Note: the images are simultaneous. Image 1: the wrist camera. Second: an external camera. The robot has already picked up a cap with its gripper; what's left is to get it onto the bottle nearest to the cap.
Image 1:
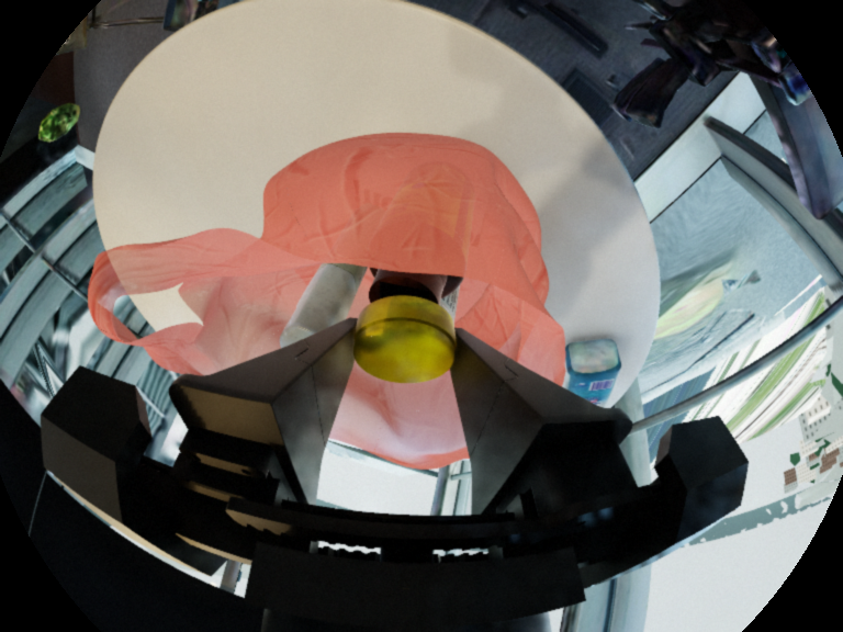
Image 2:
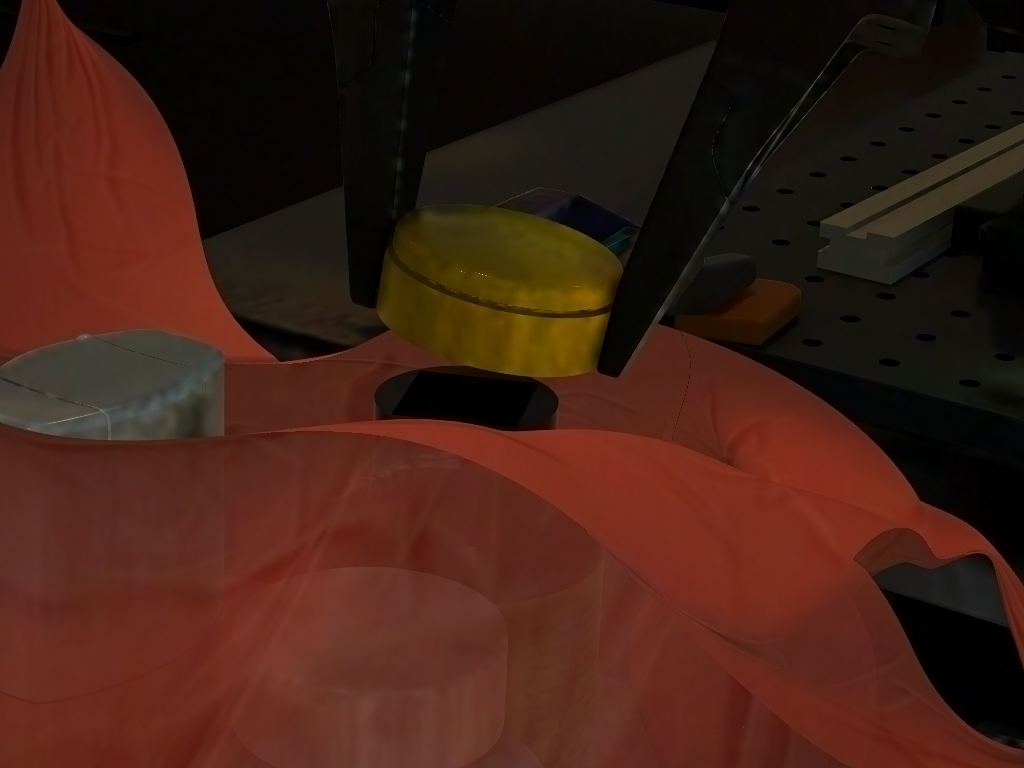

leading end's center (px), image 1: (405, 329)
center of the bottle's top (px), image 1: (403, 303)
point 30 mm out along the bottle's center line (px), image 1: (385, 361)
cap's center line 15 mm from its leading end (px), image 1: (403, 361)
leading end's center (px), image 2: (493, 327)
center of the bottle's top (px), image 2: (466, 398)
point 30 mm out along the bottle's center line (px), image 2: (473, 228)
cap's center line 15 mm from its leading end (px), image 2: (511, 243)
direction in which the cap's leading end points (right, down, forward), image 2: [-0.21, 0.91, 0.37]
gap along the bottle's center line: 13 mm
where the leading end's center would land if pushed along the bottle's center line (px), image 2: (489, 401)
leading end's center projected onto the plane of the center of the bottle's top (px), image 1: (412, 305)
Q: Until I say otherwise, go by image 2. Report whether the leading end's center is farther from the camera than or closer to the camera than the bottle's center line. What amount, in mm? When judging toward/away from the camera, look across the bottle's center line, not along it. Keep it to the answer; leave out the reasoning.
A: closer, 1 mm
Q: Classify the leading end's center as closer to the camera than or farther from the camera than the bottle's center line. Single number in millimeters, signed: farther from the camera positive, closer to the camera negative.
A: -1
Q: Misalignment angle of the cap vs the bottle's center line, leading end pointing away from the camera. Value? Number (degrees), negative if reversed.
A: 1
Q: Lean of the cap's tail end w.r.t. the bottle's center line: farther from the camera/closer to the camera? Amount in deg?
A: closer, 1°
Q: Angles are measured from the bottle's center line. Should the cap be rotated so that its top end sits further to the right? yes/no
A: no
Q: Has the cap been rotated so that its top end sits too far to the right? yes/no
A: yes
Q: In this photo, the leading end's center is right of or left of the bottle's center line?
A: right
